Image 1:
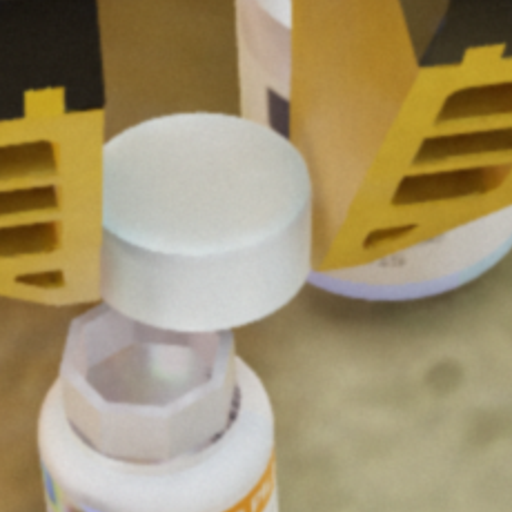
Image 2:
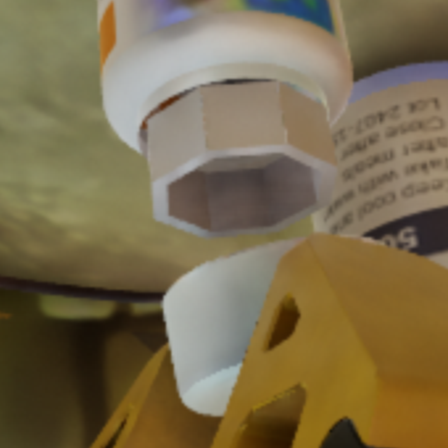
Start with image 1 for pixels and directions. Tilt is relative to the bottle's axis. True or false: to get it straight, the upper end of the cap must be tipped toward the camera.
True

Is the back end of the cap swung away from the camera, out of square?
Yes

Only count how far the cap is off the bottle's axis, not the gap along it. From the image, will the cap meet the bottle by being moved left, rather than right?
Yes

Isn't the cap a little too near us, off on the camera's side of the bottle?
No

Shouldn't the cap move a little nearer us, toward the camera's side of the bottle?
Yes

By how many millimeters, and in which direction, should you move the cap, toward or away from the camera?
7.9 mm toward the camera

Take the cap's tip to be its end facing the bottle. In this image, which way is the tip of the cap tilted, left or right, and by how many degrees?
Left, 2 degrees
